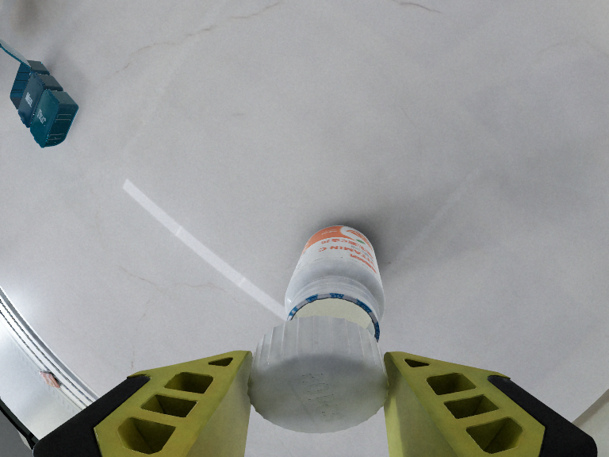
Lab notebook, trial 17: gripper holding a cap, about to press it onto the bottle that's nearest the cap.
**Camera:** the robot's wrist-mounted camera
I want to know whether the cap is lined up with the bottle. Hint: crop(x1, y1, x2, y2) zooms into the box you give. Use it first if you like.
crop(240, 217, 480, 457)
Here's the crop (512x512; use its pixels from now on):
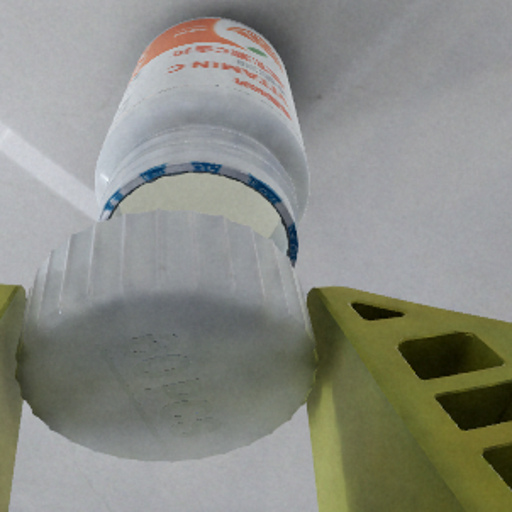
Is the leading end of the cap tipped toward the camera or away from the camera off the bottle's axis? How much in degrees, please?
toward, 4 degrees
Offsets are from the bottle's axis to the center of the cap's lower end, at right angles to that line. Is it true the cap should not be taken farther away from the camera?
Yes
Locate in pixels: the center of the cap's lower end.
[165, 314]
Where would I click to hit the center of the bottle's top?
[196, 252]
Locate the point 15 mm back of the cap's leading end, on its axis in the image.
[167, 390]
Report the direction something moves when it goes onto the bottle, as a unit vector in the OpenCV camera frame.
[0.14, -0.28, 0.95]
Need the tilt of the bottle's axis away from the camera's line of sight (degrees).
37 degrees
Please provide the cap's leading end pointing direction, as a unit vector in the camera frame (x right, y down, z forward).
[0.02, -0.35, 0.94]
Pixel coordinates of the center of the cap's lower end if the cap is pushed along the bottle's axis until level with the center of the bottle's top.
[174, 254]
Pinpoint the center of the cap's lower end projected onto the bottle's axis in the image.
[189, 313]
